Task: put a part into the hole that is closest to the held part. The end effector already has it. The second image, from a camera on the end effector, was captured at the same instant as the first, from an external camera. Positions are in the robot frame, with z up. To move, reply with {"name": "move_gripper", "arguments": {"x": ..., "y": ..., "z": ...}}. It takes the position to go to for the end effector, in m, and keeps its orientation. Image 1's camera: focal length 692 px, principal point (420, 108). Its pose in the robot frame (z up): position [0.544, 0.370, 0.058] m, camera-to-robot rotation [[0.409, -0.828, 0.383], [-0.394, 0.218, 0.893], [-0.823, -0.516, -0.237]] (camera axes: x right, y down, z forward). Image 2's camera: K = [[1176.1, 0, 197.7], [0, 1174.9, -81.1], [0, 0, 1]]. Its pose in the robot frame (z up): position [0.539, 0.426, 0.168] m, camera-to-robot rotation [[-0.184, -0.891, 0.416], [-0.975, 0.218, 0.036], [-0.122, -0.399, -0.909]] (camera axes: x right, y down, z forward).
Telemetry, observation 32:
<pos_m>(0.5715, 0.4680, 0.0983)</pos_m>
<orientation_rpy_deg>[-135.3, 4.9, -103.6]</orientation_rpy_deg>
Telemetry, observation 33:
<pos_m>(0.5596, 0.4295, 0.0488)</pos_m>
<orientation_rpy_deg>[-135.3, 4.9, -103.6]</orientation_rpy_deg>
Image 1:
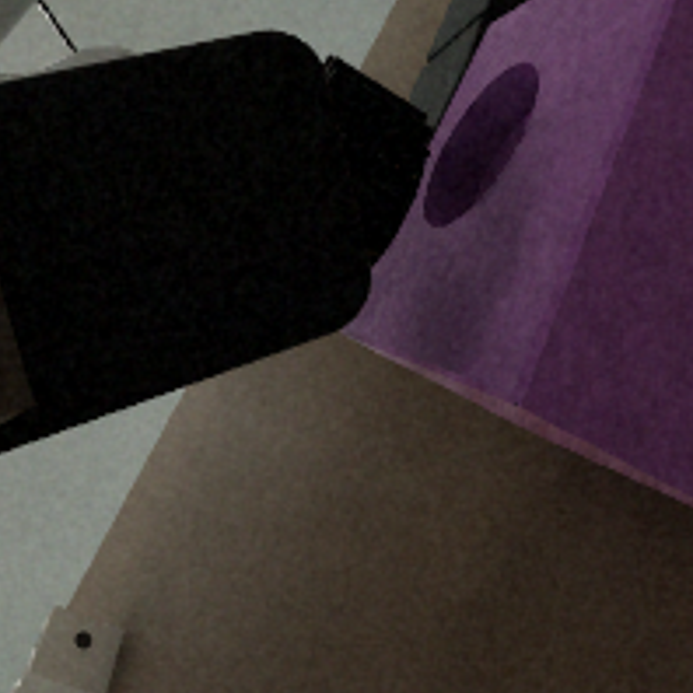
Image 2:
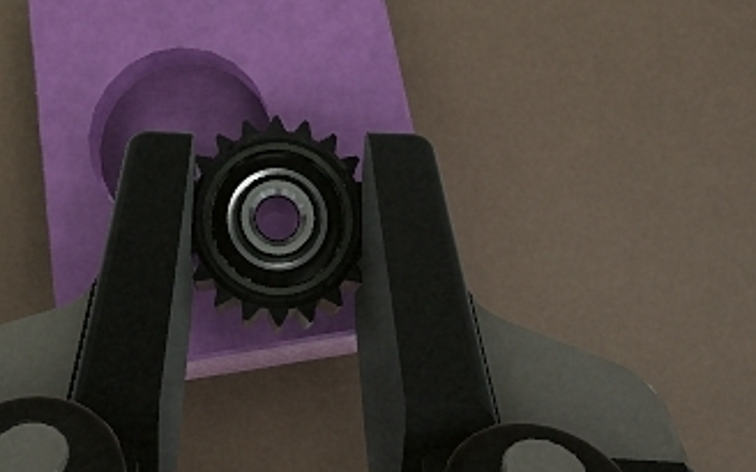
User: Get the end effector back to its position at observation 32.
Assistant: {"name": "move_gripper", "arguments": {"x": 0.5715, "y": 0.4680, "z": 0.0983}}

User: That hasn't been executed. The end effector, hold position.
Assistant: {"name": "move_gripper", "arguments": {"x": 0.5596, "y": 0.4295, "z": 0.0488}}

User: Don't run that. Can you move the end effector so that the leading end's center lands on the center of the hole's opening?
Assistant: {"name": "move_gripper", "arguments": {"x": 0.5746, "y": 0.4385, "z": 0.0386}}
